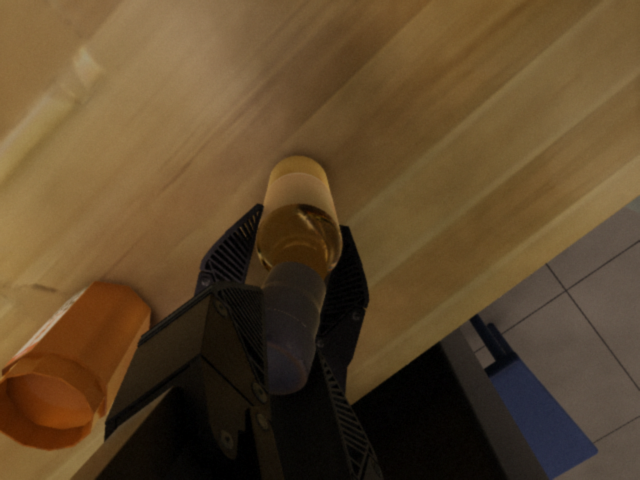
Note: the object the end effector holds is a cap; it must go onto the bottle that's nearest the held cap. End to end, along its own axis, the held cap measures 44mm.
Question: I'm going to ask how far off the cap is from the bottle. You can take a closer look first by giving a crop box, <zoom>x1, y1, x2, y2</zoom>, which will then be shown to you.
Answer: <zoom>220, 210, 390, 380</zoom>
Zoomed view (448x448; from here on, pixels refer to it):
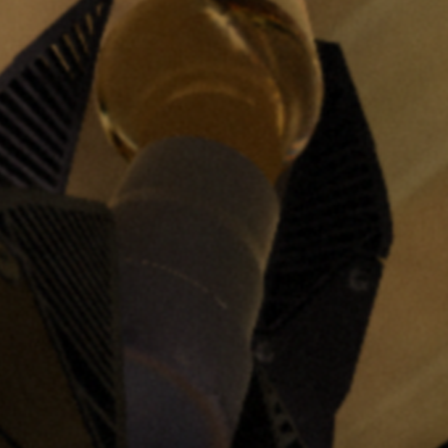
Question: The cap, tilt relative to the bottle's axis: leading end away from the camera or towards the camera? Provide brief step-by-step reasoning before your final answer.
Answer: Leading end at (202, 197)
30 mm back along its center line: (144, 334)
If it were straight, that would be at (201, 298)
The difference has a component of 44.1 px away from the camera
At about 5.88 px/mm, that's 44.1 / 5.88 = 7.5 mm
Its rear end leans asin(7.5 / 30) = 14° that way, so its leading end points towards the camera
So: Towards
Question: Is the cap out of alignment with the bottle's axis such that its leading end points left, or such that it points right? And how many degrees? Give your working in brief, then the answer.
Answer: Leading end at (202, 197)
30 mm back along its center line: (144, 334)
If it were straight, that would be at (201, 298)
The difference has a component of 58.5 px left
At about 6.98 px/mm, that's 58.5 / 6.98 = 8.4 mm
Its rear end leans asin(8.4 / 30) = 16° that way, so its leading end points right
So: Right, 16°
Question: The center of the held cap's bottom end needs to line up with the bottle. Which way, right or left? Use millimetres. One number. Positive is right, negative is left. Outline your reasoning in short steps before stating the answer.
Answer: Leading end at (202, 197), bottle at (209, 157)
Gap along the axis ≈ 9.9 mm
Pushed straight on, it lands at (202, 170)
Its miss has a component of 7.0 px left
Scale that way ≈ 5.78 px/mm
Offset = 7.0 / 5.78 = 1.2 mm
So: +1.2
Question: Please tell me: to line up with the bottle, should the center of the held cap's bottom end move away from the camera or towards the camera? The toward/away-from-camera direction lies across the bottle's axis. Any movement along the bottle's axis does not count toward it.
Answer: Towards
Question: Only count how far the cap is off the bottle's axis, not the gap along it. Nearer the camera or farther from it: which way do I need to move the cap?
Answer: Nearer the camera.
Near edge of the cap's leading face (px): (196, 134)
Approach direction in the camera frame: [-0.04, -0.38, 0.92]
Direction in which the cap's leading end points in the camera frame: [0.24, -0.59, 0.77]
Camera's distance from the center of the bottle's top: 20.0 cm
